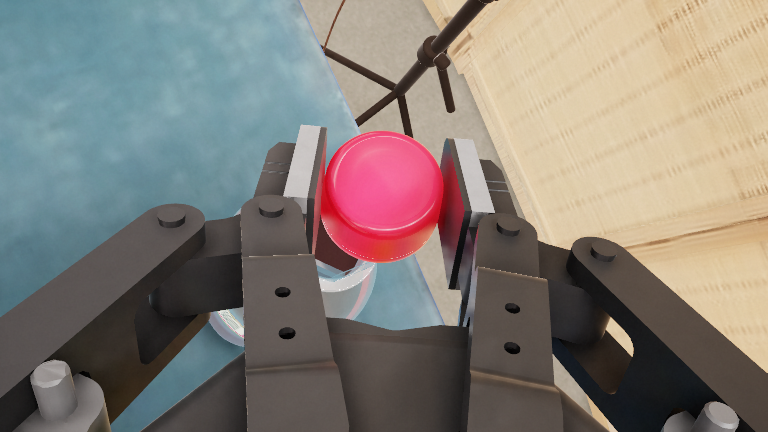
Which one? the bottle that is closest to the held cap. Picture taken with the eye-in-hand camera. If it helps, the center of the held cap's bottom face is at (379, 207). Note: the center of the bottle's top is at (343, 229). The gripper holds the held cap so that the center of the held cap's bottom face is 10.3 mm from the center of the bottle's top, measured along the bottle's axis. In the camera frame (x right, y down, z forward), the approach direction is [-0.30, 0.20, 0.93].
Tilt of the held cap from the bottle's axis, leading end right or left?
Right
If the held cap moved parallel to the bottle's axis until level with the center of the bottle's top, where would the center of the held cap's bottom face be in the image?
(368, 214)
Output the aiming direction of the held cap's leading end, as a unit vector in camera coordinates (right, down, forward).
[-0.09, 0.37, 0.92]
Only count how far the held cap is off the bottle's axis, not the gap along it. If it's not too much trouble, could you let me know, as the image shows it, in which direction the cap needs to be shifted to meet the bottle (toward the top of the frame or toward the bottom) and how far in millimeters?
Toward the bottom of the frame, 4.7 mm
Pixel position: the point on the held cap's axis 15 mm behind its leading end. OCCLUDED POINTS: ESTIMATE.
(384, 184)
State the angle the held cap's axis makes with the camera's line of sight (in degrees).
23 degrees
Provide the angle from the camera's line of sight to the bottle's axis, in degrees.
17 degrees
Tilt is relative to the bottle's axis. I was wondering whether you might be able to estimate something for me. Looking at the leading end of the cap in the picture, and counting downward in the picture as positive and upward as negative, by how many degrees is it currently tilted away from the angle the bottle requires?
+10°
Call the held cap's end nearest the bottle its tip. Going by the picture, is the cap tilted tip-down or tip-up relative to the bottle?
tip-down
